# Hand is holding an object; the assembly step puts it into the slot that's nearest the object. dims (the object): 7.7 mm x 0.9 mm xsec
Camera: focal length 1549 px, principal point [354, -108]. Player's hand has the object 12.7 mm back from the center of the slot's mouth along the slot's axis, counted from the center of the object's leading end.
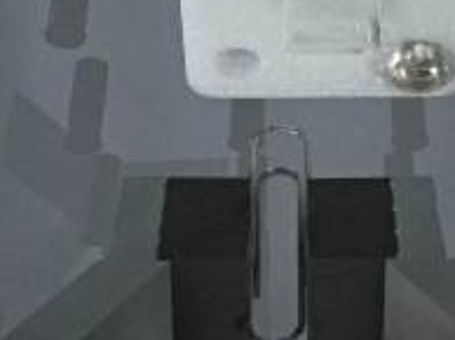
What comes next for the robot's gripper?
Tilt the object's rear end 9 degrees to the far side, pivoting on its leading end. Shift the object 6.8 mm right and 1.9 mm to the near side. Then push it straight in.
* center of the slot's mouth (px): [332, 38]
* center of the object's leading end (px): [280, 125]
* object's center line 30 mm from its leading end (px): [279, 313]
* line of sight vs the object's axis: 43 degrees
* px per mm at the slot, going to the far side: 5.0
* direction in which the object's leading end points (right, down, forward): [-0.04, -0.56, 0.82]
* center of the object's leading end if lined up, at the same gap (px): [334, 115]
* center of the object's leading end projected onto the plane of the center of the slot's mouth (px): [280, 48]
